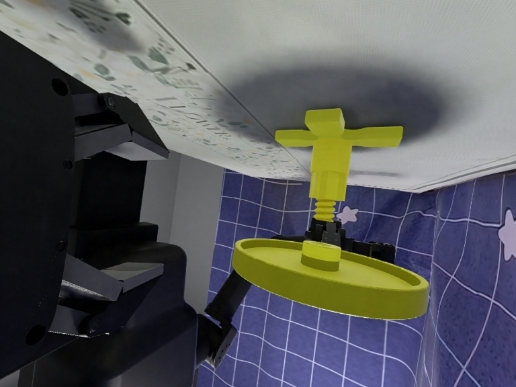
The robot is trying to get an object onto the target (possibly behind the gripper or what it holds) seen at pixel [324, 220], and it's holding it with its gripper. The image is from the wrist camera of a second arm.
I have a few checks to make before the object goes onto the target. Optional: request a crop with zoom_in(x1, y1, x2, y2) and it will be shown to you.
zoom_in(270, 200, 370, 300)
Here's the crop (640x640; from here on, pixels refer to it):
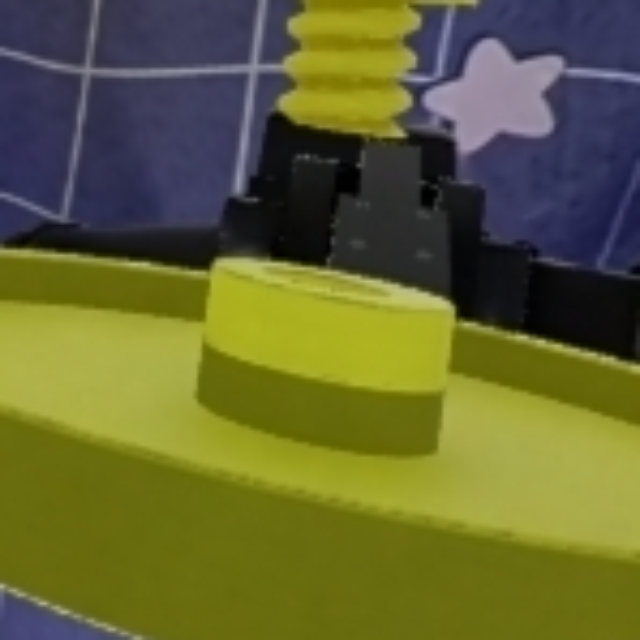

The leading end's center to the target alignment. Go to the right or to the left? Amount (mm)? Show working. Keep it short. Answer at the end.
Leading end at (331, 282), target at (346, 127)
Gap along the axis ≈ 27.4 mm
Pushed straight on, it lands at (349, 127)
Its miss has a component of 3.7 px to the right
Scale that way ≈ 5.96 px/mm
Offset = 3.7 / 5.96 = 0.6 mm
Answer: Left, 0.6 mm
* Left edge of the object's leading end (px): (213, 260)
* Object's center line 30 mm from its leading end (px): (309, 454)
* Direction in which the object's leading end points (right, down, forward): [0.15, -0.99, 0.07]
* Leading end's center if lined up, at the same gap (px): (327, 283)
